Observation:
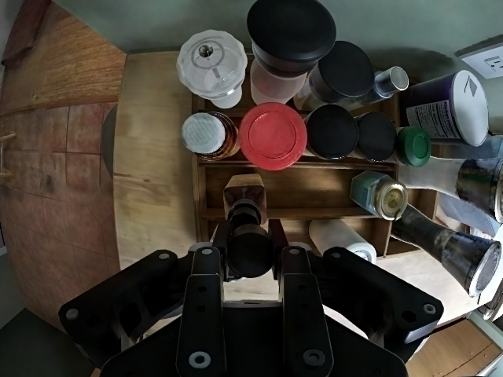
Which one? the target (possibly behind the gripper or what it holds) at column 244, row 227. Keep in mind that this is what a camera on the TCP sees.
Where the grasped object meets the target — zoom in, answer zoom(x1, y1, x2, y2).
zoom(200, 190, 300, 290)
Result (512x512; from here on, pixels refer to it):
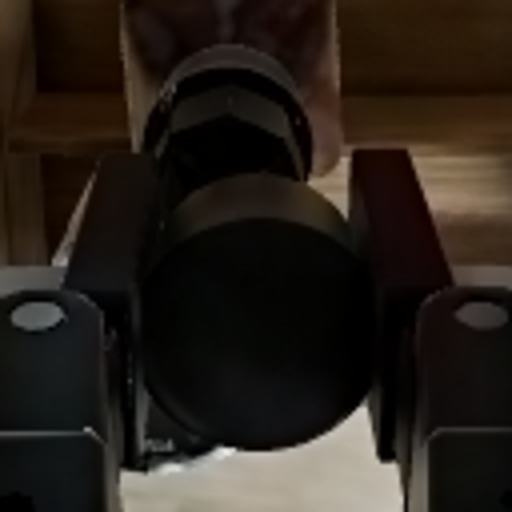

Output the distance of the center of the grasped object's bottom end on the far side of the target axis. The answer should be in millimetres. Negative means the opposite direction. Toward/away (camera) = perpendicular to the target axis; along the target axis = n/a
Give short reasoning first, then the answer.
Leading end at [256, 276], target at [226, 189]
Gap along the axis ≈ 18.9 mm
Pushed straight on, it lands at [256, 218]
Its miss has a component of 27.4 px farther from the camera
Scale that way ≈ 6.83 px/mm
Offset = 27.4 / 6.83 = 4.0 mm
Answer: 4.0

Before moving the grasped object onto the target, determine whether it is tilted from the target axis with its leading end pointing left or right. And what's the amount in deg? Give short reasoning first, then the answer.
Leading end at [256, 276]
20 mm back along its center line: [258, 342]
If it were straight, that would be at [256, 357]
The difference has a component of 1.0 px right
At about 9.58 px/mm, that's 1.0 / 9.58 = 0.1 mm
Its back end leans asin(0.1 / 20) = 0° that way
Answer: 0 degrees
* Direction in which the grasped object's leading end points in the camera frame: [-0.01, -0.10, 1.00]
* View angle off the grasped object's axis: 20 degrees
